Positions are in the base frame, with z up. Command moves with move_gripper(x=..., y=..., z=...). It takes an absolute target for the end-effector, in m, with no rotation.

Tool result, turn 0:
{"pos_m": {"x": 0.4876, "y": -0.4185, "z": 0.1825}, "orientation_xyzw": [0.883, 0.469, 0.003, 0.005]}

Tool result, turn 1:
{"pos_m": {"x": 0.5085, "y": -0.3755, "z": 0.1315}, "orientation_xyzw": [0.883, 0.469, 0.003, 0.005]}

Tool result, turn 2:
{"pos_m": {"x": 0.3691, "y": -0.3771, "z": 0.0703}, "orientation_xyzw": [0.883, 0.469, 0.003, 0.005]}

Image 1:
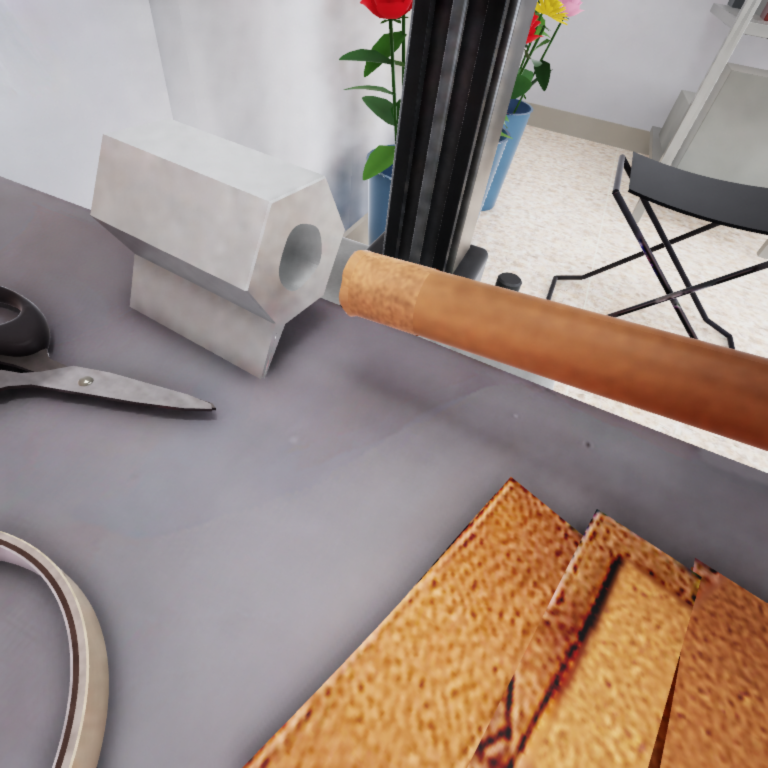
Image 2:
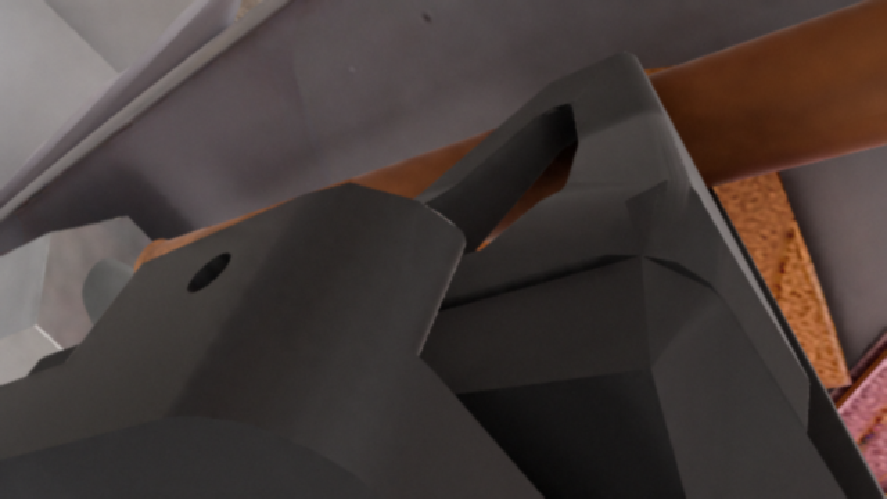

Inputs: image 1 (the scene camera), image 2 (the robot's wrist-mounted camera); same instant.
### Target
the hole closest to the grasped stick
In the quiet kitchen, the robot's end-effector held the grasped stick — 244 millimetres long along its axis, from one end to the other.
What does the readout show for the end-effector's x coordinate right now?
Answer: 0.3691
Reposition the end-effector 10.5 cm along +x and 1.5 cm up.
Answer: move_gripper(x=0.4741, y=-0.3771, z=0.0853)
